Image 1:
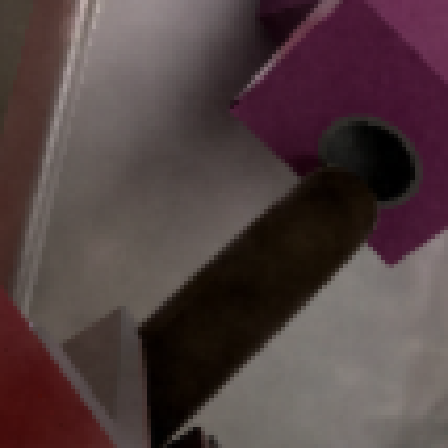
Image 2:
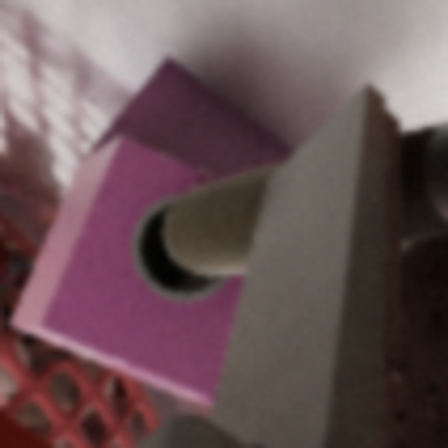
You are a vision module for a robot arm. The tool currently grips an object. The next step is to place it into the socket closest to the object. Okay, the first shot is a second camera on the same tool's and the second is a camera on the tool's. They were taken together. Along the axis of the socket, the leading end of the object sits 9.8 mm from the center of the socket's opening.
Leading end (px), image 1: [346, 199]
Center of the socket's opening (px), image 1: [369, 162]
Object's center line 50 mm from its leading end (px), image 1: [179, 358]
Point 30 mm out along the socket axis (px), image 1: [310, 256]
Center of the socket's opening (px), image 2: [185, 248]
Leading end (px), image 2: [199, 232]
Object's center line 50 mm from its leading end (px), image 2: [335, 203]
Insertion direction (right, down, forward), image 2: [-0.23, 0.26, 0.94]
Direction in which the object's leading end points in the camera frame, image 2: [-0.40, 0.28, 0.87]
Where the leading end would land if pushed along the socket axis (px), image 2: [187, 235]
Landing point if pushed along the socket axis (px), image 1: [363, 170]

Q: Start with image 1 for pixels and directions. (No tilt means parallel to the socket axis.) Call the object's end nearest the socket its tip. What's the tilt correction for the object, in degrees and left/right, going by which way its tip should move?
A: 9.7° left

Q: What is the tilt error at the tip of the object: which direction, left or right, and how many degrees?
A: Right, 9.7°

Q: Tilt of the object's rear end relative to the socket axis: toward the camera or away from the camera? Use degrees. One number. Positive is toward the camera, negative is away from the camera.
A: -3.2

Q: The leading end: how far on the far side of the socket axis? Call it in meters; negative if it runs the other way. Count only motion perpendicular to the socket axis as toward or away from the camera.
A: 0.0024

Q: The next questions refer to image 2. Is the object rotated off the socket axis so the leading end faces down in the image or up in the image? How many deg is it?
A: Down, 2.0°

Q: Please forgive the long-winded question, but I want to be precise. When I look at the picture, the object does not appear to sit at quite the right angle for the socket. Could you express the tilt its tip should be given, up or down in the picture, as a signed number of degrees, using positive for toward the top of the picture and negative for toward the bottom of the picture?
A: +2.0°
